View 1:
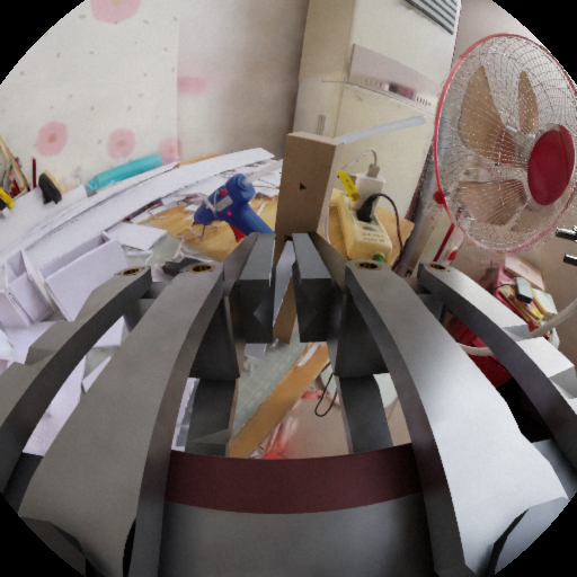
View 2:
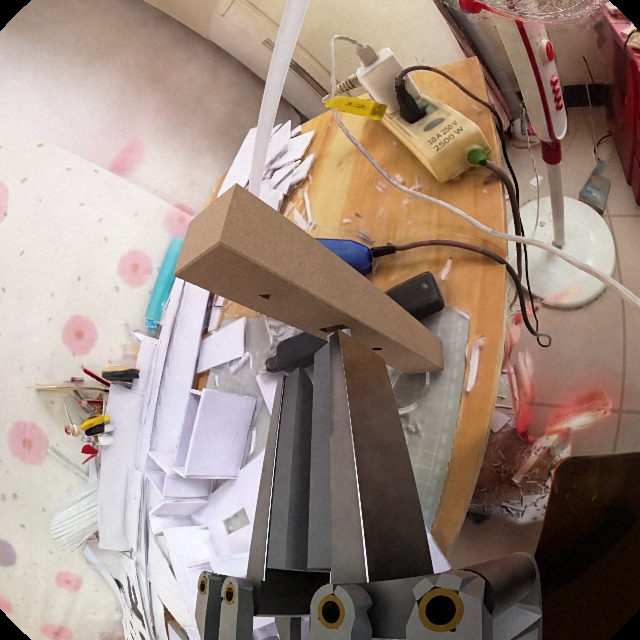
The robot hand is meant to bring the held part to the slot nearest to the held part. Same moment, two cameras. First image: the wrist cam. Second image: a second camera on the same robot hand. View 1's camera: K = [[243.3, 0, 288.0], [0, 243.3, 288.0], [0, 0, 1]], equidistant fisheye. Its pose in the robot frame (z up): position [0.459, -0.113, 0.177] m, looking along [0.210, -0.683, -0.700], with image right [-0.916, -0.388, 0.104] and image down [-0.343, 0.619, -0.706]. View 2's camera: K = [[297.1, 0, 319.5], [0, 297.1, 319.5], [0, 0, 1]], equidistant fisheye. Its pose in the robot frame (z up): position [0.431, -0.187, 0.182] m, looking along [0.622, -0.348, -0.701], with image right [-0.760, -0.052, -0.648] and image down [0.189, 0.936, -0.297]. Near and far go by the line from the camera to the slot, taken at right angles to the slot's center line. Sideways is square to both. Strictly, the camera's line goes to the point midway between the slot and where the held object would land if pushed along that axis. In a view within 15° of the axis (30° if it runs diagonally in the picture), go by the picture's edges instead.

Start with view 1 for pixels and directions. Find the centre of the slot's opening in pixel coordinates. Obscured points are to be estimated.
(292, 241)

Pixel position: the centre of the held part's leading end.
(294, 243)

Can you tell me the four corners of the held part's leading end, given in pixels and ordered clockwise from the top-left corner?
(287, 240), (302, 243), (301, 247), (287, 243)

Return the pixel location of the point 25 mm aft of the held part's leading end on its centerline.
(280, 279)

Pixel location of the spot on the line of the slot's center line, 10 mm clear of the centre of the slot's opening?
(285, 250)

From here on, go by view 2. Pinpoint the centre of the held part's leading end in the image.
(338, 331)

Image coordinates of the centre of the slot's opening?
(333, 328)

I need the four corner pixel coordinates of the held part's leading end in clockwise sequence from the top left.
(326, 335), (345, 328), (349, 328), (331, 335)

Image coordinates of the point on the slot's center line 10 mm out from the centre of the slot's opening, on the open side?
(332, 355)

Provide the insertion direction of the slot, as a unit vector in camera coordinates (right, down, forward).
[0.05, -0.94, 0.35]

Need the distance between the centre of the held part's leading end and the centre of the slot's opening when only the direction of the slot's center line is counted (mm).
2

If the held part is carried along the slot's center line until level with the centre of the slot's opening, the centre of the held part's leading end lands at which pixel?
(338, 327)

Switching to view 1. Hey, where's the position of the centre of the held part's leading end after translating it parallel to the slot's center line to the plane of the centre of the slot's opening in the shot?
(295, 242)

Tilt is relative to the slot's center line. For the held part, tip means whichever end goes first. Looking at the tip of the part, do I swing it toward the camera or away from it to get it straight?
Away

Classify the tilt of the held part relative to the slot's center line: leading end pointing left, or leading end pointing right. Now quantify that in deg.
12° left

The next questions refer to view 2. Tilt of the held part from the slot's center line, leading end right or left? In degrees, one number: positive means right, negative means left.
-14

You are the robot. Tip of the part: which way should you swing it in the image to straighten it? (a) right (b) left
a
